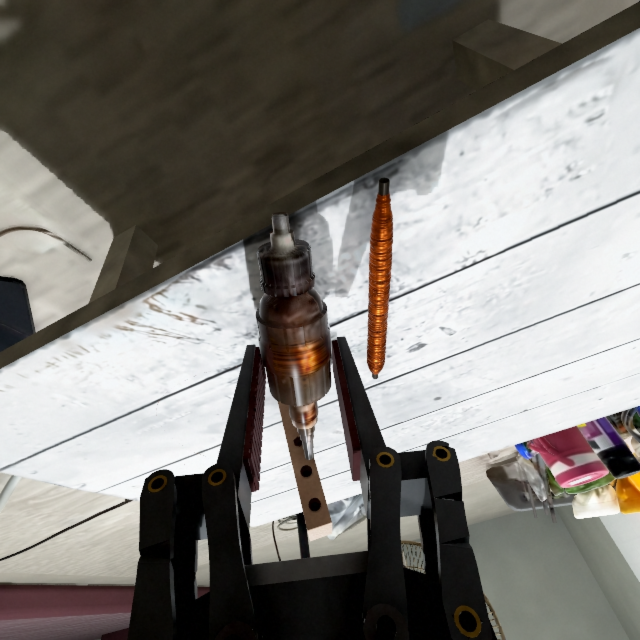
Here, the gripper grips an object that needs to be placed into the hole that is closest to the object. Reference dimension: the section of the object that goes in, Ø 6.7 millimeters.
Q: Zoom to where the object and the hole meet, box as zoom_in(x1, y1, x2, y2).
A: zoom_in(250, 400, 350, 500)
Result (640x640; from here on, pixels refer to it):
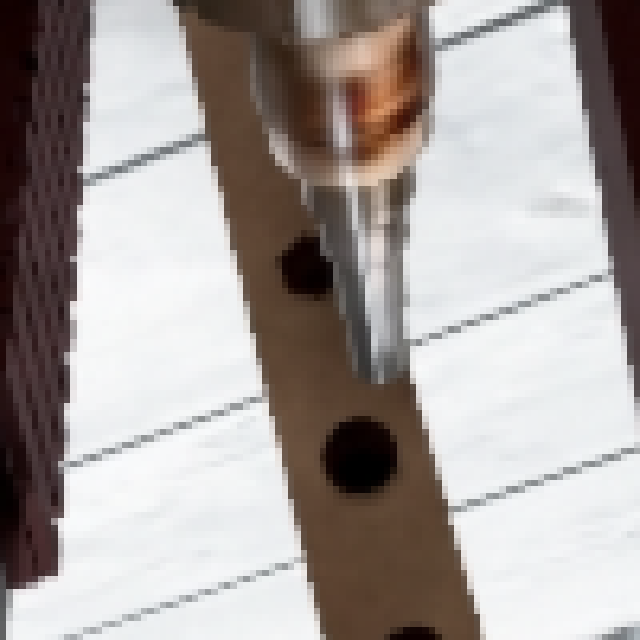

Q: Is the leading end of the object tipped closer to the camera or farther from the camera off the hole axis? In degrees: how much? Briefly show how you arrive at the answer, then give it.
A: If it were straight, the object would be seen about 21° from end-on
It's seen about 39° from end-on
Its rear end leans 39 - 21 = 18° farther from the camera, so its leading end points closer to the camera
Final answer: Closer, 18 degrees

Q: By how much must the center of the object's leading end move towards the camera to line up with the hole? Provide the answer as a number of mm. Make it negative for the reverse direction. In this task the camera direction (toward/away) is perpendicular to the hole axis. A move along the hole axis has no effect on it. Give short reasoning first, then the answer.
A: Leading end at [380, 362], hole at [359, 455]
Gap along the axis ≈ 14.4 mm
Pushed straight in, it lands at [388, 415]
Its miss has a component of 34.2 px farther from the camera
Scale that way ≈ 10.0 px/mm
Offset = 34.2 / 10.0 = 3.4 mm
Final answer: 3.4
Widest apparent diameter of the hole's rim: 79 px
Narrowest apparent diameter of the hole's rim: 74 px
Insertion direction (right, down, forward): [0.03, 0.67, 0.75]
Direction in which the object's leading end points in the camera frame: [0.07, 0.86, 0.50]
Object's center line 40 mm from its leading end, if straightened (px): [356, 186]
